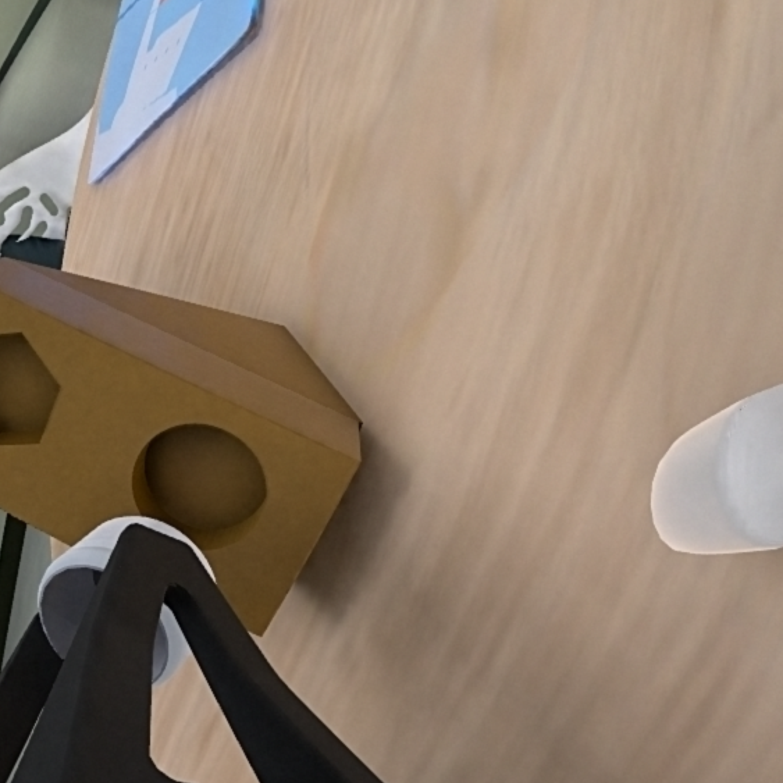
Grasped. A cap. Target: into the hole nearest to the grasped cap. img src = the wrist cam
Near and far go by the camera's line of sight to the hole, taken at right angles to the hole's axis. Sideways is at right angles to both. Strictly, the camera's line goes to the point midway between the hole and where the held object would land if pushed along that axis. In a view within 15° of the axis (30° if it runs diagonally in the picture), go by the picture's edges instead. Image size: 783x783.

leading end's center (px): (151, 580)
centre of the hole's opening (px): (198, 488)
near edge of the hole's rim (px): (227, 431)
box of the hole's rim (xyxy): [131, 423, 266, 550]
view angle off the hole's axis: 24°
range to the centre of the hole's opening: 19.1 cm
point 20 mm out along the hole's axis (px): (182, 520)
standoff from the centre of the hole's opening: 36.0 mm
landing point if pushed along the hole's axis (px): (185, 515)
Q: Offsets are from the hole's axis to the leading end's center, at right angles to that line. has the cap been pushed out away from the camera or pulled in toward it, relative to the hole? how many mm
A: pushed out away from the camera, 8.3 mm
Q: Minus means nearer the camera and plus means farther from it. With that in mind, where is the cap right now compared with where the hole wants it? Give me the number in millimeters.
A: +8.3 mm
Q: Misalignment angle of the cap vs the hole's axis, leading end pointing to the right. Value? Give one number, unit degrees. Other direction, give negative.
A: +11
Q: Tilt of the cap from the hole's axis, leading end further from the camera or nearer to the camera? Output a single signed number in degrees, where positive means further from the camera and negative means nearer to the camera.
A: -7
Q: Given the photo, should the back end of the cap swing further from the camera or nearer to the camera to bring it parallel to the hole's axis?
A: nearer
